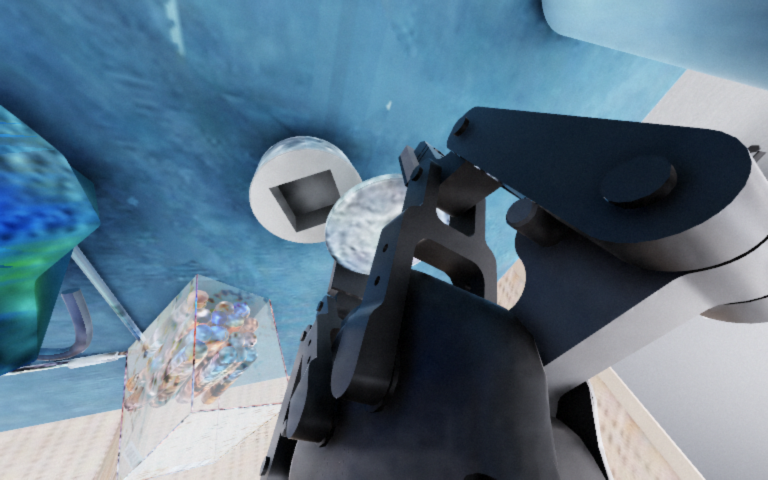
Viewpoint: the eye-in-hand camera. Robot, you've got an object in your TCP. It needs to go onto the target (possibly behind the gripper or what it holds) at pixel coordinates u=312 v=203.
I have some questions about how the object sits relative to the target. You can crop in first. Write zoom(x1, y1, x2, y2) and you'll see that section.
zoom(180, 0, 570, 390)
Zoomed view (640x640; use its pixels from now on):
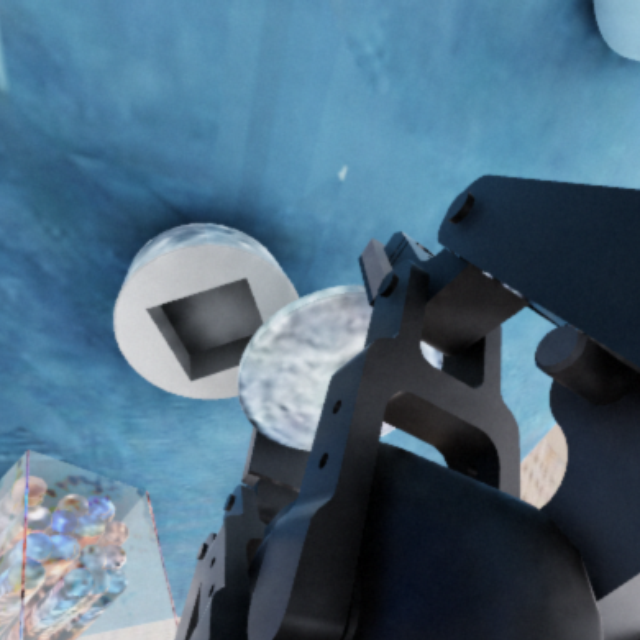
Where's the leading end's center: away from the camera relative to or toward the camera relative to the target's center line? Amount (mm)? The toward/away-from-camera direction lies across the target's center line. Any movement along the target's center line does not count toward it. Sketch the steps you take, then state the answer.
Leading end at (341, 376), target at (216, 333)
Gap along the axis ≈ 25.9 mm
Pushed straight on, it lands at (319, 331)
Its miss has a component of 26.7 px away from the camera
Scale that way ≈ 2.38 px/mm
Offset = 26.7 / 2.38 = 11.2 mm
So: away, 11.2 mm
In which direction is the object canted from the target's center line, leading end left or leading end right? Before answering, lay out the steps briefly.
Leading end at (341, 376)
10 mm back along its center line: (349, 397)
If it were straight, that would be at (351, 397)
The difference has a component of 2.3 px left
At about 3.28 px/mm, that's 2.3 / 3.28 = 0.7 mm
Its tail end leans asin(0.7 / 10) = 4° that way, so its leading end points right
So: right
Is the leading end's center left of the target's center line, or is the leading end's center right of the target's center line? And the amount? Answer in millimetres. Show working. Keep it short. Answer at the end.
Leading end at (341, 376), target at (216, 333)
Gap along the axis ≈ 25.9 mm
Pushed straight on, it lands at (319, 331)
Its miss has a component of 99.0 px right
Scale that way ≈ 2.87 px/mm
Offset = 99.0 / 2.87 = 34.5 mm
So: right, 34.5 mm
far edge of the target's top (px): (244, 395)
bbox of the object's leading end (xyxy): [237, 283, 437, 442]
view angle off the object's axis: 44 degrees
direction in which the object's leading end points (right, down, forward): [-0.22, -0.68, 0.70]
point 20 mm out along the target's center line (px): (222, 371)
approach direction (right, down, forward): [-0.29, -0.67, 0.69]
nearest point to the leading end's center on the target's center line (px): (224, 384)
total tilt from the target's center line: 4 degrees
